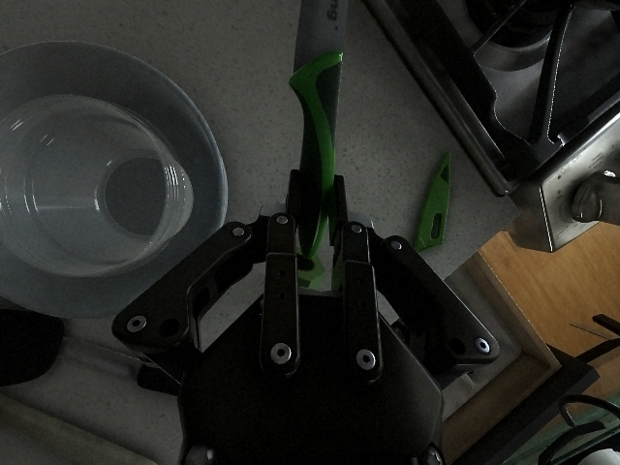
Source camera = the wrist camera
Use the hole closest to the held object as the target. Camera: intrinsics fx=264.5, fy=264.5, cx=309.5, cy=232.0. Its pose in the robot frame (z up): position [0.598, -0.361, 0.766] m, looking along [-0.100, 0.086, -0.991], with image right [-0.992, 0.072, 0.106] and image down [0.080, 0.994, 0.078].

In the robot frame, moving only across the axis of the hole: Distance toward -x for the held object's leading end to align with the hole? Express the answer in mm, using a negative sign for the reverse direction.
-4.0
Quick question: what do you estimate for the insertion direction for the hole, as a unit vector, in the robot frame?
[0.33, 0.82, -0.46]
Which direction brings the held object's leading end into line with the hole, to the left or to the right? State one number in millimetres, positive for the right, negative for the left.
-4.1
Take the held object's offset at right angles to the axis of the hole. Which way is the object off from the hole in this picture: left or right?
right
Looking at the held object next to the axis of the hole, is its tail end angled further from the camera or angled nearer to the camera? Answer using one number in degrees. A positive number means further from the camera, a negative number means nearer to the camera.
-8
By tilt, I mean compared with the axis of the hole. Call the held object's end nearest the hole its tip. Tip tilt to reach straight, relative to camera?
8° toward the camera.
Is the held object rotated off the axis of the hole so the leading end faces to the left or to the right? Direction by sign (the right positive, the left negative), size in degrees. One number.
+14
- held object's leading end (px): (309,257)
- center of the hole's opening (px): (301,261)
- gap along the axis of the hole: 5.3 mm
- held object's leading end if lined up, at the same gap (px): (303,256)
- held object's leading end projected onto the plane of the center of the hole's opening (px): (306,263)
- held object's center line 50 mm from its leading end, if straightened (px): (334,194)
